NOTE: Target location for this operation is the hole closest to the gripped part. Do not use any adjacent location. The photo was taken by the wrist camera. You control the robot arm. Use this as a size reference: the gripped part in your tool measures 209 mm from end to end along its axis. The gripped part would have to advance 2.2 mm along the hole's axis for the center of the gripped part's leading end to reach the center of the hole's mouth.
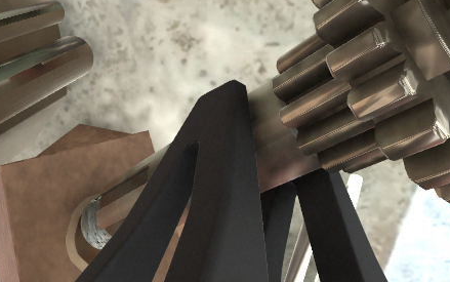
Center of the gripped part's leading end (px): [103, 222]
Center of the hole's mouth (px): [108, 233]
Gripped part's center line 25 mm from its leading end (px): [141, 203]
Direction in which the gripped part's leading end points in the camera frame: [-0.63, 0.49, 0.61]
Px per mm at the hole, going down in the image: 3.1
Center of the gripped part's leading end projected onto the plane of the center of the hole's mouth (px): [101, 223]
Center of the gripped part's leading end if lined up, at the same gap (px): [110, 232]
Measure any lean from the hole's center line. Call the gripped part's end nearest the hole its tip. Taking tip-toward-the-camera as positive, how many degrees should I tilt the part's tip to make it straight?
-11 degrees
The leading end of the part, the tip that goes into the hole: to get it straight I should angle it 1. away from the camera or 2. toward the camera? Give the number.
1
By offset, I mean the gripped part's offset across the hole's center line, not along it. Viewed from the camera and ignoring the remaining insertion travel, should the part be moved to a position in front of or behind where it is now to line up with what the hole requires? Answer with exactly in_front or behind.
behind
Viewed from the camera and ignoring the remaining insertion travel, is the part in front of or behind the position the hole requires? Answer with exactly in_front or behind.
in_front
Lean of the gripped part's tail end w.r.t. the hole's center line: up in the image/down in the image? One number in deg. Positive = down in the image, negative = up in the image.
-1
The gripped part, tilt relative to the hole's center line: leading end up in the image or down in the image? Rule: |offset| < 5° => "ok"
ok
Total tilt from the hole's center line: 11°
